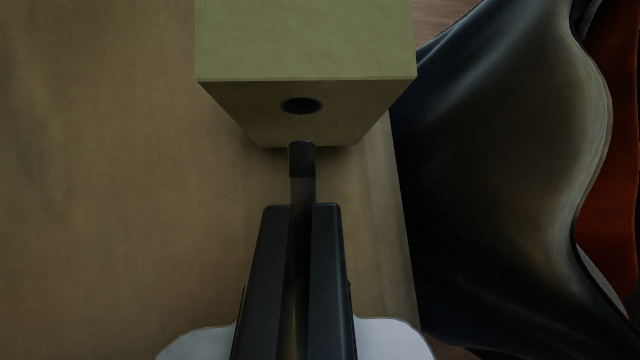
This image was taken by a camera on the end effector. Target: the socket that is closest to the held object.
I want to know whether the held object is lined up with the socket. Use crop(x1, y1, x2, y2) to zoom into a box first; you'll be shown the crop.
crop(180, 50, 380, 250)
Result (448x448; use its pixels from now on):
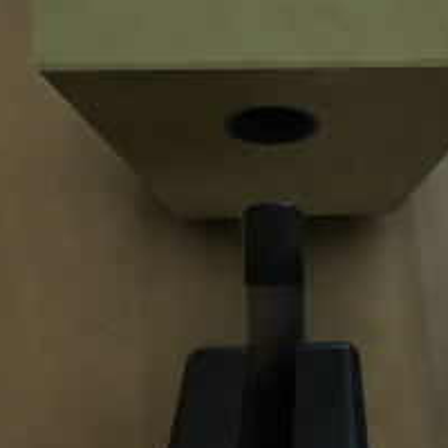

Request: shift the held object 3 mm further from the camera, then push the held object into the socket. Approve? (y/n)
No. That move goes the wrong way. Tilt the held object's tail end 8° nearer to the camera, pivoting on its leading end. Move the held object 3 mm nearer to the camera. Then push it straight in.
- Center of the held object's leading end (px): (271, 204)
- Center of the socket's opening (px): (272, 127)
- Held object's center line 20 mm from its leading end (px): (276, 358)
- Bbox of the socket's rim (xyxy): [228, 107, 315, 143]
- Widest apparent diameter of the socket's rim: 86 px
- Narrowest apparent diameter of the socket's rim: 36 px
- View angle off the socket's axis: 67°
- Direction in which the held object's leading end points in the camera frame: [-0.03, -1.00, -0.05]
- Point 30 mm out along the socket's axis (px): (280, 370)

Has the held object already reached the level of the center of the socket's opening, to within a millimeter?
No
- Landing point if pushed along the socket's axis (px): (269, 137)
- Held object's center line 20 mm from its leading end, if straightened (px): (276, 360)
